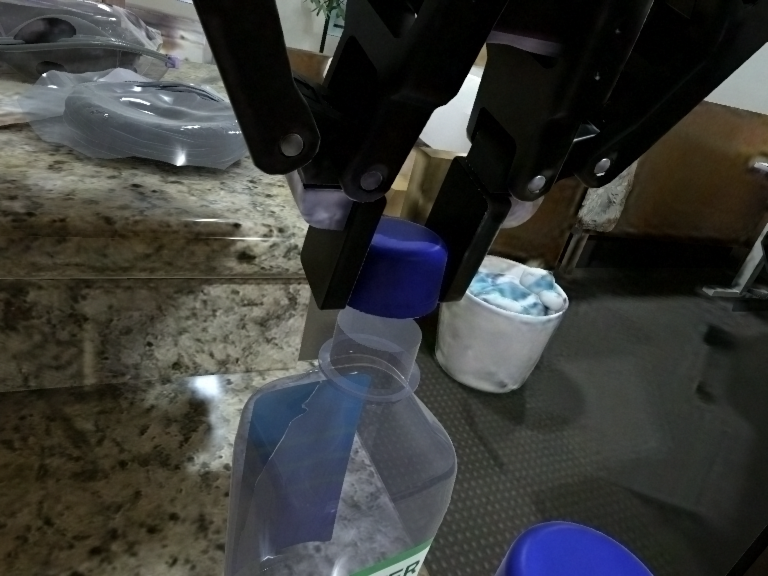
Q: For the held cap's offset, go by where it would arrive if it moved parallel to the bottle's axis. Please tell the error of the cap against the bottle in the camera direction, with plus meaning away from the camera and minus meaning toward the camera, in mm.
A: -1.5 mm

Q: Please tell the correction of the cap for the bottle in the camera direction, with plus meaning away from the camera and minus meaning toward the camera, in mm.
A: +1.5 mm

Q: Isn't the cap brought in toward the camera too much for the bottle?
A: Yes

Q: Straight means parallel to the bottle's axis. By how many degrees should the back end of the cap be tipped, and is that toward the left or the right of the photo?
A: 3°, toward the right.

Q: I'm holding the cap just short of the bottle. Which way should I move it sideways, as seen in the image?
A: Right.

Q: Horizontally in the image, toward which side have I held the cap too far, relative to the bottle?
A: The left.

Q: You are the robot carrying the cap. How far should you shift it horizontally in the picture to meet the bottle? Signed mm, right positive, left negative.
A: +1.5 mm

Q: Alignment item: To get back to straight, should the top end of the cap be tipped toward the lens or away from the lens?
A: The top end should be tipped 2° toward the lens.

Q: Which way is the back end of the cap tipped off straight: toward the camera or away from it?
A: The back end is tipped away from the camera.
